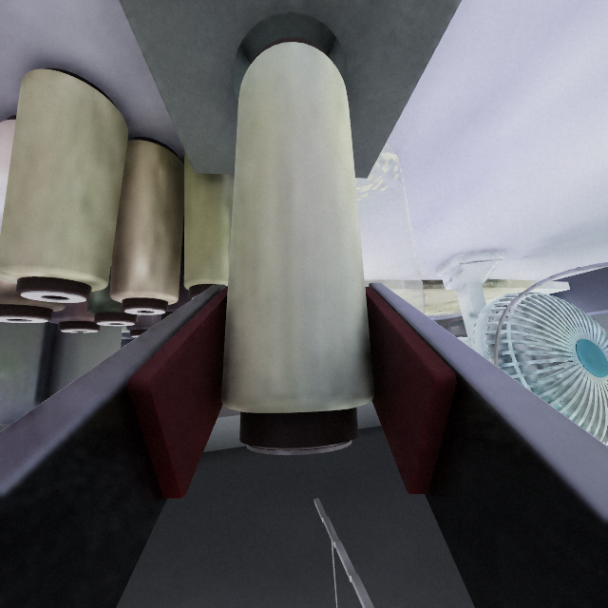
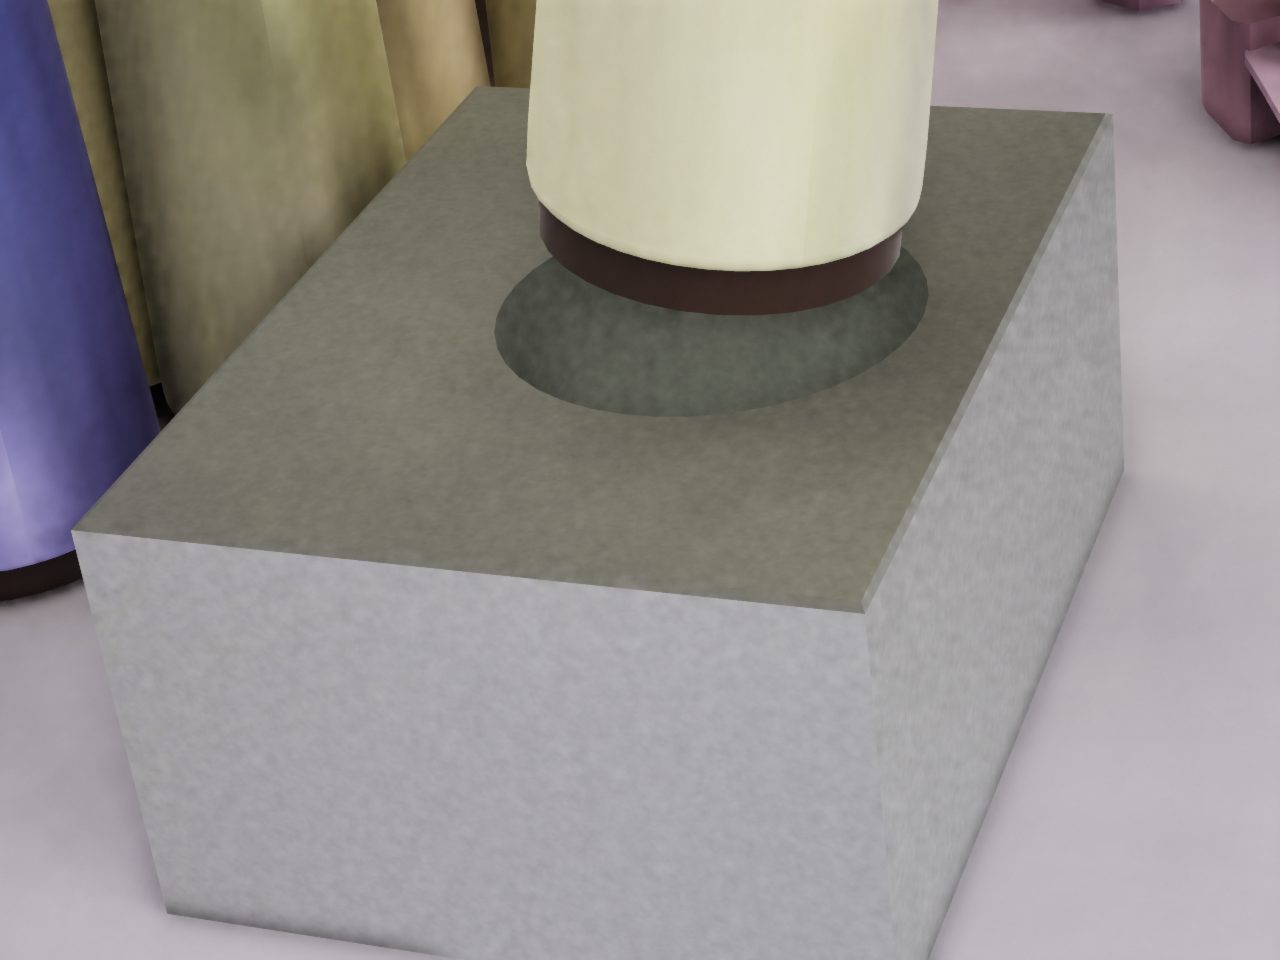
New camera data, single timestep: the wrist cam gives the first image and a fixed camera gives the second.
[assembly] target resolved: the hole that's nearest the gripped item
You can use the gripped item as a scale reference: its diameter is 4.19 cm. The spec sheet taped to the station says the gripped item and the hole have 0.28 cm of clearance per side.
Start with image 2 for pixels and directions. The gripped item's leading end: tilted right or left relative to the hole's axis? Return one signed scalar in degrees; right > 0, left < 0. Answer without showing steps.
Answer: -9.2
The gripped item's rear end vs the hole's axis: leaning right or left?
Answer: right
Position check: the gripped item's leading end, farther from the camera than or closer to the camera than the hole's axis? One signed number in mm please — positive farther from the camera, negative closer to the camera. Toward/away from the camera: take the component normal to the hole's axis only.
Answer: -1
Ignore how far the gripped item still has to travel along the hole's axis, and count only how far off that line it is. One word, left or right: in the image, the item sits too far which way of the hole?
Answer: right
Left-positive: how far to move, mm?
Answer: 2 mm
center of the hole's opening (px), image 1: (291, 90)
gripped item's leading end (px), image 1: (293, 103)
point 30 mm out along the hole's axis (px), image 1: (295, 151)
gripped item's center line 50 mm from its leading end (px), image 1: (296, 201)
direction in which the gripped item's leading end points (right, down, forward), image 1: [-0.03, -0.94, 0.35]
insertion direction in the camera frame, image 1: [-0.07, -0.98, 0.19]
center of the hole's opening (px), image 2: (710, 306)
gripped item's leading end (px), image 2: (719, 229)
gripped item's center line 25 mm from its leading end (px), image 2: (735, 11)
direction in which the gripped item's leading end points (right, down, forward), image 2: [-0.05, 0.85, 0.52]
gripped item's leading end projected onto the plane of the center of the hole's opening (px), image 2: (728, 308)
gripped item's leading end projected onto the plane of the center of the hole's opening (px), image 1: (292, 84)
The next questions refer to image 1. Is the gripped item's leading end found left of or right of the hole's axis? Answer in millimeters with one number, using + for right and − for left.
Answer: +1
